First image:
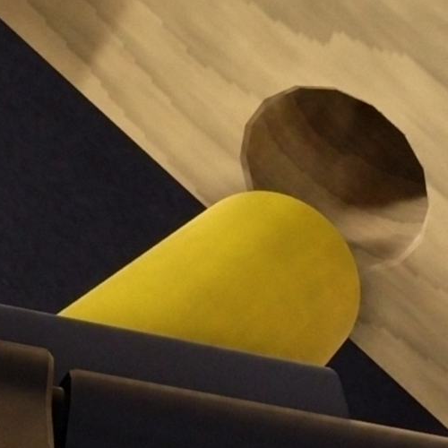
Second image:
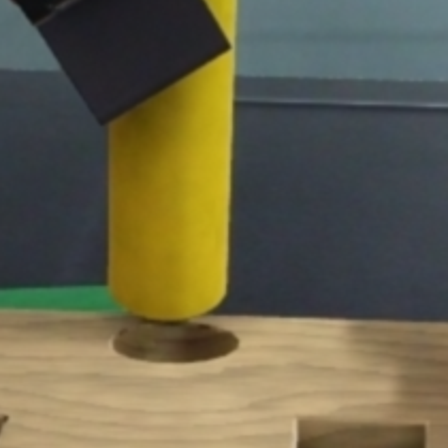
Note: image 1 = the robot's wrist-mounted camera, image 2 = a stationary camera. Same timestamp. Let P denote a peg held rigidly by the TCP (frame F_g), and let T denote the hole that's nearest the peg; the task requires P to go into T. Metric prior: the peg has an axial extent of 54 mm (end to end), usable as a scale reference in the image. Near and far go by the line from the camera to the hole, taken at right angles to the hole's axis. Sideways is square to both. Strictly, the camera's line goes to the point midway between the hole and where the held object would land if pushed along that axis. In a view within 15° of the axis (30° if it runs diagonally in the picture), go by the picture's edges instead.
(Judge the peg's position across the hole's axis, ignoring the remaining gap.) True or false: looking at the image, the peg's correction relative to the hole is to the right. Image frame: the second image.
True
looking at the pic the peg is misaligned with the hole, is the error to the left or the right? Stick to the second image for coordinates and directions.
to the left
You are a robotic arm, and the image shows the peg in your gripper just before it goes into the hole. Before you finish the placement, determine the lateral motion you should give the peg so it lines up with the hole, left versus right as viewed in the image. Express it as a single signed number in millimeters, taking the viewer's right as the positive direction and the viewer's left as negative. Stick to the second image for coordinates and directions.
+0.9 mm
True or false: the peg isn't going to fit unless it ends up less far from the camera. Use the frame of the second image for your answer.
True
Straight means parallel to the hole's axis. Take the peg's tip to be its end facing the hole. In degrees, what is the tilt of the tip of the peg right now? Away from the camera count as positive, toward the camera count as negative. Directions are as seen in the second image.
+17°
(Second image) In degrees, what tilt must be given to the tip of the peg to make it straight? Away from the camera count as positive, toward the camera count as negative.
-17°
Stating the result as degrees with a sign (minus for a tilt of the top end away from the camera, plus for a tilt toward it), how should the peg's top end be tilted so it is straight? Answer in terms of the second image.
-17°
